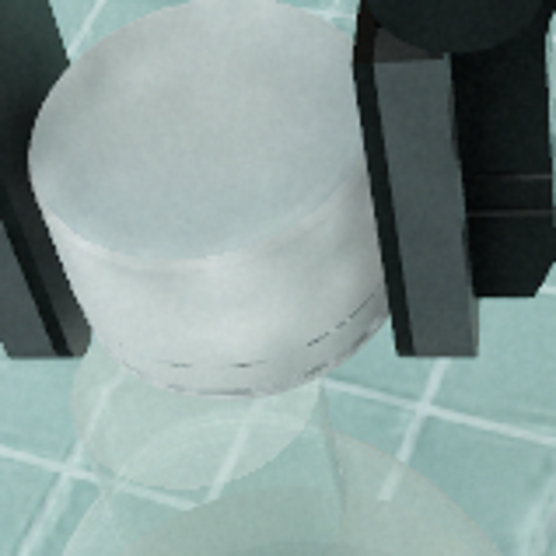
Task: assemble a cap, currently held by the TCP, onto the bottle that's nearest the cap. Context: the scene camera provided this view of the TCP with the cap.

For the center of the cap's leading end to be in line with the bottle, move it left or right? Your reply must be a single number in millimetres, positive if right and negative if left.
-7.7
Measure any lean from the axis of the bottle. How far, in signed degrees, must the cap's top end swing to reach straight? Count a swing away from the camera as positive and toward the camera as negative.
+4°
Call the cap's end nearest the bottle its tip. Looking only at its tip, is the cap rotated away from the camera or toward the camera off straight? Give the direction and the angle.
Away from the camera, 4°
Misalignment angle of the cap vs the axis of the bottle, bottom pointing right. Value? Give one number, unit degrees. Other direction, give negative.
2
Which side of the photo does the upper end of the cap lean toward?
The left.
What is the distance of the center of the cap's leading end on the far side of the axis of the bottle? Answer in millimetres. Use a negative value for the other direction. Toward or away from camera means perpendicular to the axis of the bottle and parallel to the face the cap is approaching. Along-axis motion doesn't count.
-2.3
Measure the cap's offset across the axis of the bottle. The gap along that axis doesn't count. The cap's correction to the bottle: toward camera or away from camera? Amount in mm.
Away from camera, 2.3 mm.
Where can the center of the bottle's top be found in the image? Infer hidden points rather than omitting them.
(193, 384)
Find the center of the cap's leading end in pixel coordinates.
(241, 265)
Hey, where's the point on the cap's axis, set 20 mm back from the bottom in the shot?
(199, 125)
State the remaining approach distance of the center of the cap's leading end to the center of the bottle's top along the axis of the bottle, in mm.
18.2 mm
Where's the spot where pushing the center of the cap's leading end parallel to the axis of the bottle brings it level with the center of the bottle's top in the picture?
(270, 382)
